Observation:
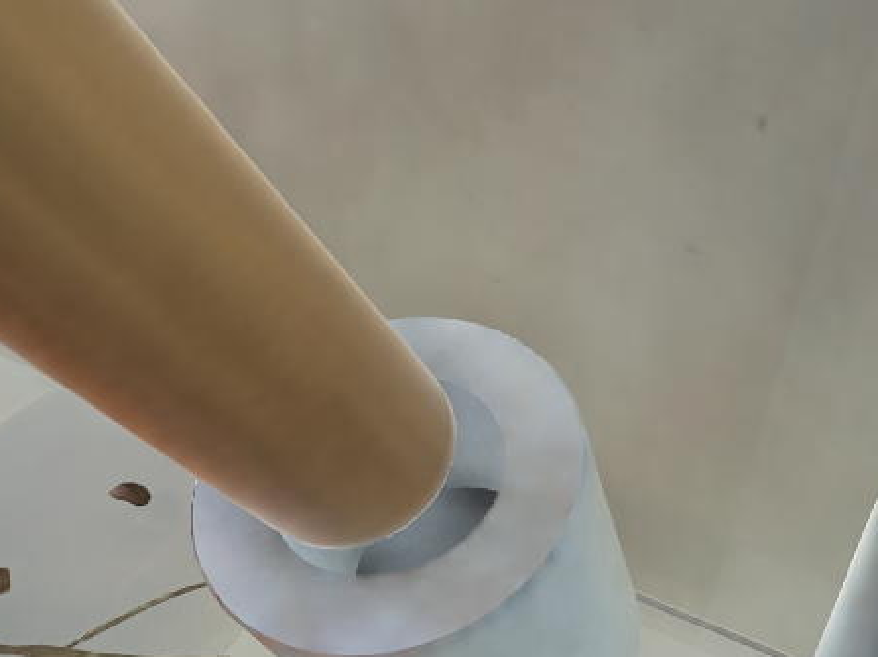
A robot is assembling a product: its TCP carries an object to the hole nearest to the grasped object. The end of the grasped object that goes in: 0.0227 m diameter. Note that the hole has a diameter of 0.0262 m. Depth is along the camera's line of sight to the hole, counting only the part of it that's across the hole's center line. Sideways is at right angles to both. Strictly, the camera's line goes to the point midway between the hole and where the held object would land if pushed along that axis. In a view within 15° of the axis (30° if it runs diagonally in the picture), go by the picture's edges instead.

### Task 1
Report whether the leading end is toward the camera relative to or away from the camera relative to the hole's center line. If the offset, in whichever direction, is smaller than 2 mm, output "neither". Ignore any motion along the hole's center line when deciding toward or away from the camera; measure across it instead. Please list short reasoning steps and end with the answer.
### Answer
Leading end at (364, 460), hole at (389, 471)
Gap along the axis ≈ 5.4 mm
Pushed straight in, it lands at (380, 485)
Its miss has a component of 8.5 px toward the camera
Scale that way ≈ 7.38 px/mm
Offset = 8.5 / 7.38 = 1.2 mm
Answer: neither

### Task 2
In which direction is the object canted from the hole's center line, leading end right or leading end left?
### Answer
right

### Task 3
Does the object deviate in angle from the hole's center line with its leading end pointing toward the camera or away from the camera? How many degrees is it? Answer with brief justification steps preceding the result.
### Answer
Leading end at (364, 460)
50 mm back along its center line: (50, 147)
If it were straight, that would be at (113, 81)
The difference has a component of 29.0 px toward the camera
At about 9.66 px/mm, that's 29.0 / 9.66 = 3.0 mm
Its tail end leans asin(3.0 / 50) = 3° that way, so its leading end points away from the camera
Answer: away, 3 degrees

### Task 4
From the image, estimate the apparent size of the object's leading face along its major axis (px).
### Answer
200 px

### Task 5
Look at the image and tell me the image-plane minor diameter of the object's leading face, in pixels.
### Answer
163 px

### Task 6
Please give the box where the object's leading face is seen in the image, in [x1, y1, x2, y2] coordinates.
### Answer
[269, 375, 458, 552]

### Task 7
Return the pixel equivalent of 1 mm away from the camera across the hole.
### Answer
7.3
